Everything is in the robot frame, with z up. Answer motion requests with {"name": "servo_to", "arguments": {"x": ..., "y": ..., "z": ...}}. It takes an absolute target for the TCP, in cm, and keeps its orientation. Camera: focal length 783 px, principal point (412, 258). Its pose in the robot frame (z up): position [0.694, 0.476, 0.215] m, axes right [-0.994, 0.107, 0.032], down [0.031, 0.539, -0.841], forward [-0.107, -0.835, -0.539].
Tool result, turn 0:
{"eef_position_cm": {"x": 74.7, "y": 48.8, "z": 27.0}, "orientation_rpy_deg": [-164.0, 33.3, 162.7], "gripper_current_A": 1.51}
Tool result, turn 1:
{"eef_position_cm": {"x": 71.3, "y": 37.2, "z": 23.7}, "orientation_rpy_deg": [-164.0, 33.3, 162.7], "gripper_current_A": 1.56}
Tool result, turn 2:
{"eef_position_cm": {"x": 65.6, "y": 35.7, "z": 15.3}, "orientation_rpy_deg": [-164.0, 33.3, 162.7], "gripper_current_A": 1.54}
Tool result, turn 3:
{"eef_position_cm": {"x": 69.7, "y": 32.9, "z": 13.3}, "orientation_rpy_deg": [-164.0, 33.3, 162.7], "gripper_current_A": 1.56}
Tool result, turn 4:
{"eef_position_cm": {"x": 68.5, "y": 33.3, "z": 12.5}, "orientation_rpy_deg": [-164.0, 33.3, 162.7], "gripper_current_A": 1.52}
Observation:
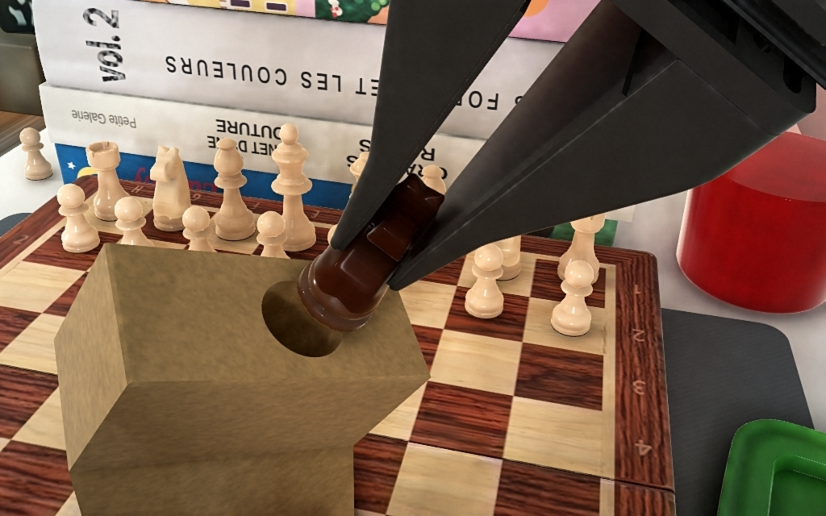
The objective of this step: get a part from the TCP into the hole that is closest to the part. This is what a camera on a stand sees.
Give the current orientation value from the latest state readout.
[-164.0, 33.3, 162.7]
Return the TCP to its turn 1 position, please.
{"name": "servo_to", "arguments": {"x": 71.3, "y": 37.2, "z": 23.7}}
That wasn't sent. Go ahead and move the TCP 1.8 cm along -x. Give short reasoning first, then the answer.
Now at {"x": 68.5, "y": 33.3, "z": 12.5}
Move by {"x": -1.8, "y": 0.0, "z": 0.0}
x: 68.5 - 1.8 = 66.7
y: 33.3 + 0.0 = 33.3
z: 12.5 + 0.0 = 12.5
So: {"name": "servo_to", "arguments": {"x": 66.7, "y": 33.3, "z": 12.5}}
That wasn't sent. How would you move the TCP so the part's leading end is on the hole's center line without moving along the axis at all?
{"name": "servo_to", "arguments": {"x": 69.0, "y": 34.0, "z": 12.6}}
